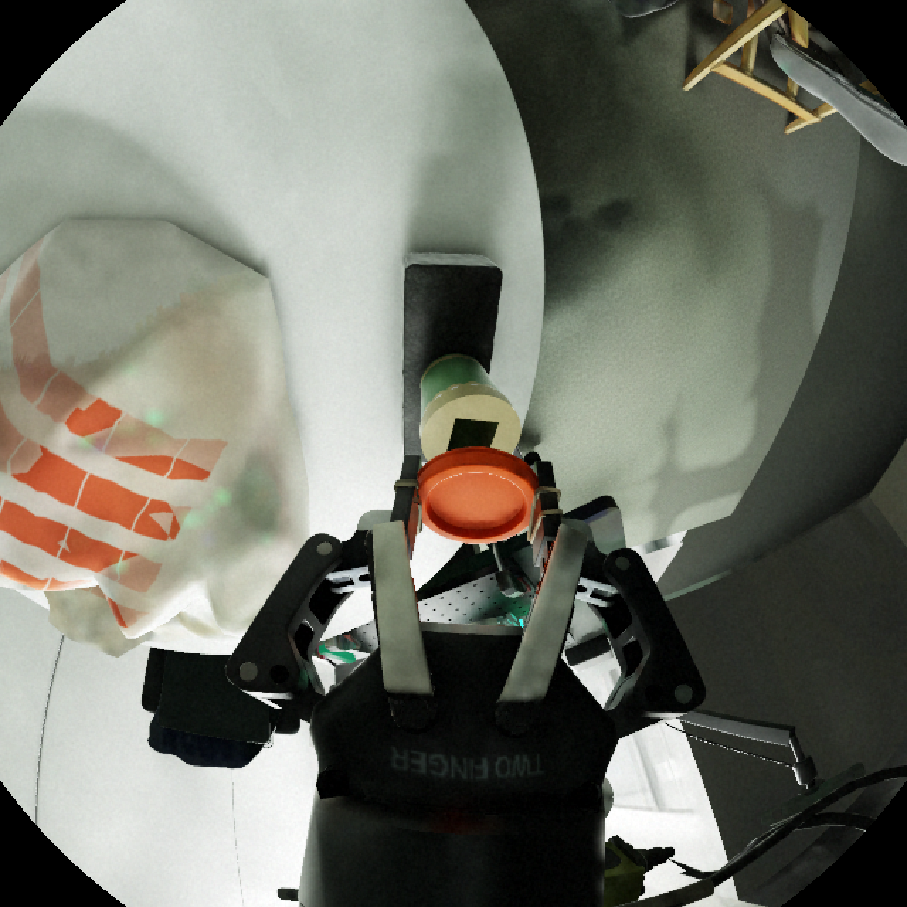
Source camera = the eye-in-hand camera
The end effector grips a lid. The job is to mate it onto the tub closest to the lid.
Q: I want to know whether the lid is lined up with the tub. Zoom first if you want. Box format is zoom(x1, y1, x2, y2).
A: zoom(330, 350, 600, 620)
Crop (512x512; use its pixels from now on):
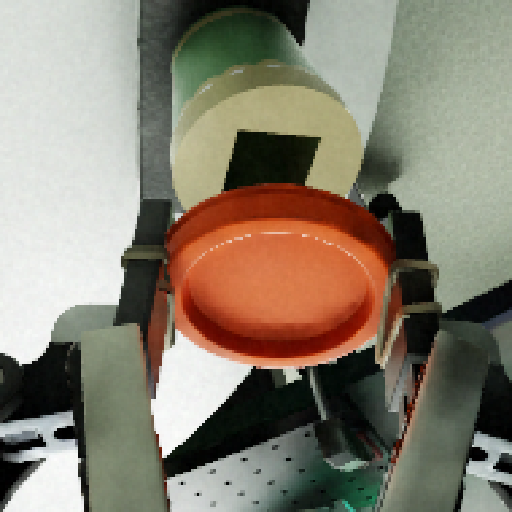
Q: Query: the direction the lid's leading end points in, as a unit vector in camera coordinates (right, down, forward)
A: [0.06, -0.67, 0.74]
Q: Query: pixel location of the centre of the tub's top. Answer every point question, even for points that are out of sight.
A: (270, 168)
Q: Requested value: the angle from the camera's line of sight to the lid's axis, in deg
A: 48
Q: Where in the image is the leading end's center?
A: (278, 275)
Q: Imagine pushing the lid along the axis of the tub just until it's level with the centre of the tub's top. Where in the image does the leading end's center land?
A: (251, 186)
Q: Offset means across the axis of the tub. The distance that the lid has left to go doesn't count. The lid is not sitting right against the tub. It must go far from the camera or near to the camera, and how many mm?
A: Near to the camera, by 4 mm.
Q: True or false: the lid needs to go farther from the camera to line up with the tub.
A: False
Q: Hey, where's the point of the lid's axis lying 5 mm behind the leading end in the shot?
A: (277, 293)
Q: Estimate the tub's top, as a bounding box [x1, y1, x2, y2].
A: [173, 85, 362, 238]
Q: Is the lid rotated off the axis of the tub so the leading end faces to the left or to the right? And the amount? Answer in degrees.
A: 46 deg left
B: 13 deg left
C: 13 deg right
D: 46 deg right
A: C
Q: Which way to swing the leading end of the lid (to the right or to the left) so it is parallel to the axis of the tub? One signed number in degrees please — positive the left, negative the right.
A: 13
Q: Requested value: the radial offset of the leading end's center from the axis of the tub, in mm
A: 7
